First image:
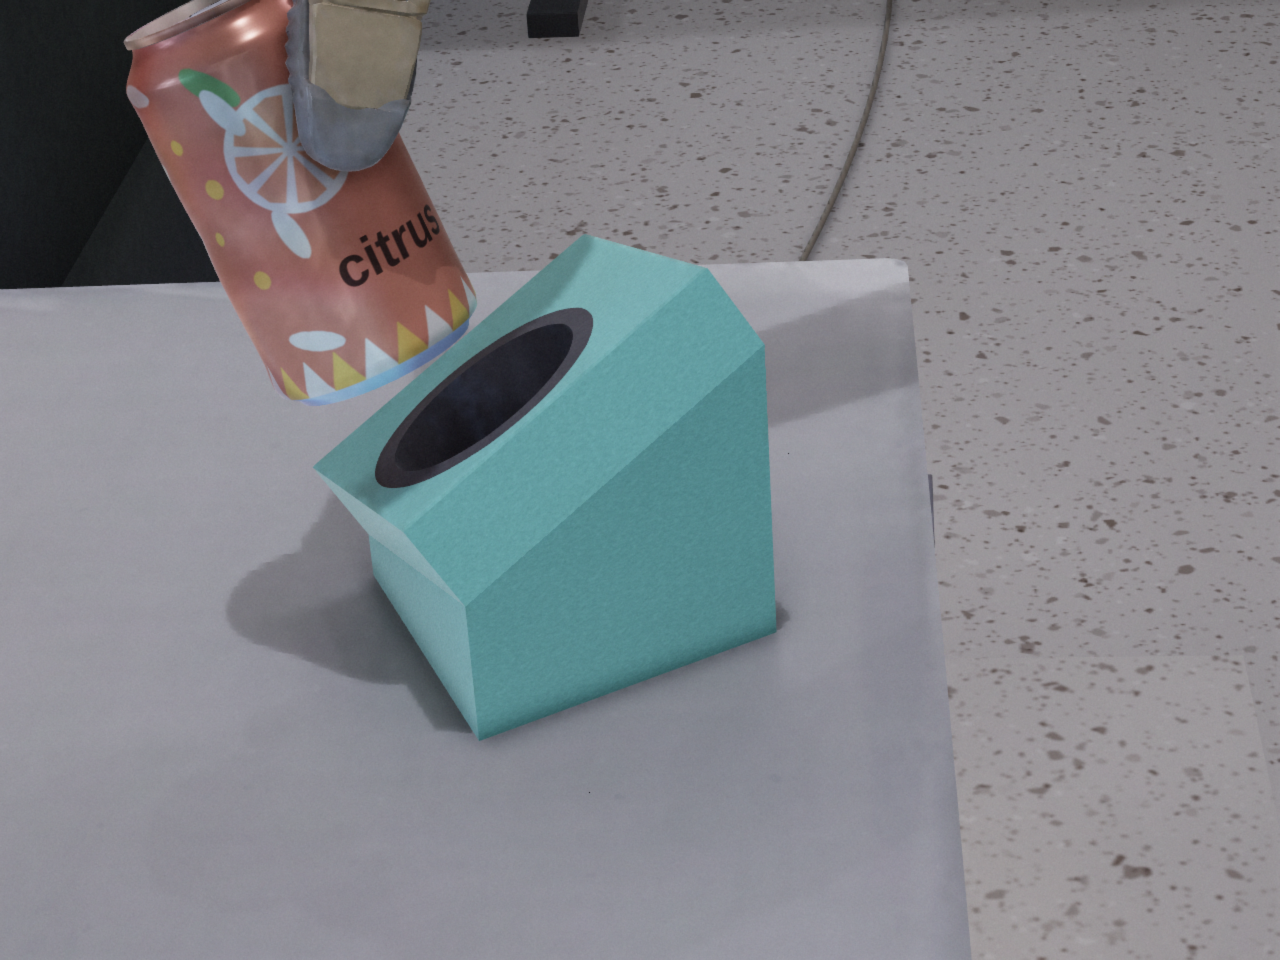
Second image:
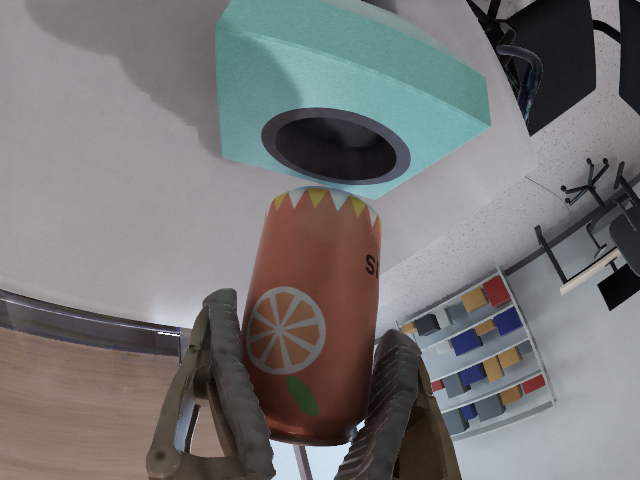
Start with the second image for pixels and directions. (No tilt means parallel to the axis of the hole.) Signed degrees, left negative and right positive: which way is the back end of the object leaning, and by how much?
+3°
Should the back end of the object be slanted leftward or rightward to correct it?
It should be slanted leftward.
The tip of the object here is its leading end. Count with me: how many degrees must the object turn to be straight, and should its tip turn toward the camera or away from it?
12 degrees, toward the camera.
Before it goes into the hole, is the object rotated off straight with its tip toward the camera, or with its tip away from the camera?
It's rotated with its tip away from the camera.
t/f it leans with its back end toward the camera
true
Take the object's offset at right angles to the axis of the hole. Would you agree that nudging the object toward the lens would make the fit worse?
No
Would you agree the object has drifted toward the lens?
No
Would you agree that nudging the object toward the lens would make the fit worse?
No
